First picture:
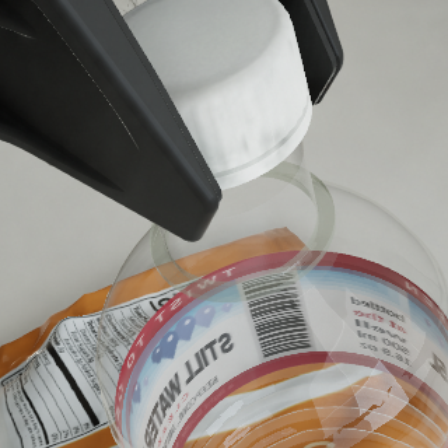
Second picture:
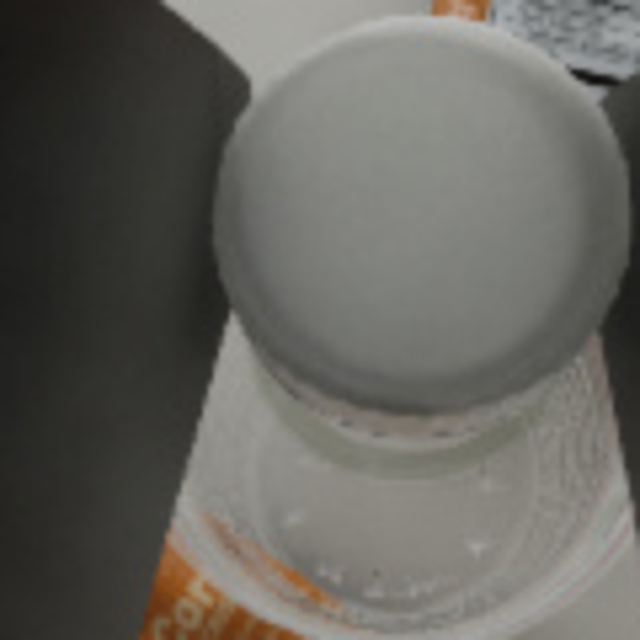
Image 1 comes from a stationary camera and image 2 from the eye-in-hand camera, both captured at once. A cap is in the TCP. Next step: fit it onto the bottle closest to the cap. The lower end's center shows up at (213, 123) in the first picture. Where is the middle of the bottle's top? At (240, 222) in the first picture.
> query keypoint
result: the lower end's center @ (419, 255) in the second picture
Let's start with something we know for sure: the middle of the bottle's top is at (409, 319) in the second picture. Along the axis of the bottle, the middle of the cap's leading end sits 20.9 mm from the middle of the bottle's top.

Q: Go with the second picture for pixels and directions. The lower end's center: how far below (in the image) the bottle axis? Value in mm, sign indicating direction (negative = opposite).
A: -1

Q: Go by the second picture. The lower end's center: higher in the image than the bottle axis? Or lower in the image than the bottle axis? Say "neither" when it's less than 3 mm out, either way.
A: neither
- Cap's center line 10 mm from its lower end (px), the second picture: (422, 222)
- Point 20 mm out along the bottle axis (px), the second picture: (416, 265)

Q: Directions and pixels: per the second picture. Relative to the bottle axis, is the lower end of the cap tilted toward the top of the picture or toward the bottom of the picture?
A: Up
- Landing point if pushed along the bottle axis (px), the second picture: (410, 313)
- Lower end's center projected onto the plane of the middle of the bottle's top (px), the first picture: (242, 224)
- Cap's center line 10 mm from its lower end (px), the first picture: (195, 67)
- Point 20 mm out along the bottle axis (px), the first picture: (211, 127)
